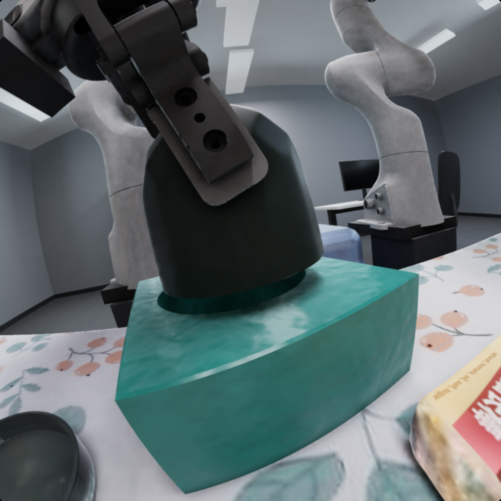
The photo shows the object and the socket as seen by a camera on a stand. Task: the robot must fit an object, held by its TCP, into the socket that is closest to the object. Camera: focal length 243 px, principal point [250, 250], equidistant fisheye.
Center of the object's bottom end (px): [242, 265]
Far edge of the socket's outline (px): [228, 265]

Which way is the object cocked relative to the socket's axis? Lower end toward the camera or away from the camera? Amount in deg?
0°

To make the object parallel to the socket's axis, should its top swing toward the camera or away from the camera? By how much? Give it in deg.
0°

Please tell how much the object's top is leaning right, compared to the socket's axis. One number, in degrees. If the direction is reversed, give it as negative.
-3

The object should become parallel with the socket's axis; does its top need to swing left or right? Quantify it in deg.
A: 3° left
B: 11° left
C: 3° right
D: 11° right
C
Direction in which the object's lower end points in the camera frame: [0.23, 0.96, 0.16]

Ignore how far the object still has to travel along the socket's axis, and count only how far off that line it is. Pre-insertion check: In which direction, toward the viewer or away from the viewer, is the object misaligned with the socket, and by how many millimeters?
Toward the viewer, 15 mm

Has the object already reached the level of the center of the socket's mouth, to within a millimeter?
No
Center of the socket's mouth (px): [230, 281]
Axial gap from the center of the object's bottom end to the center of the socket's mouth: 11 mm
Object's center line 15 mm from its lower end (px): [234, 234]
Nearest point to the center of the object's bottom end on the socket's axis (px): [226, 261]
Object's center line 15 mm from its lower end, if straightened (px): [236, 234]
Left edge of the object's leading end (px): [165, 284]
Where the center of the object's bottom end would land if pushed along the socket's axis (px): [246, 287]
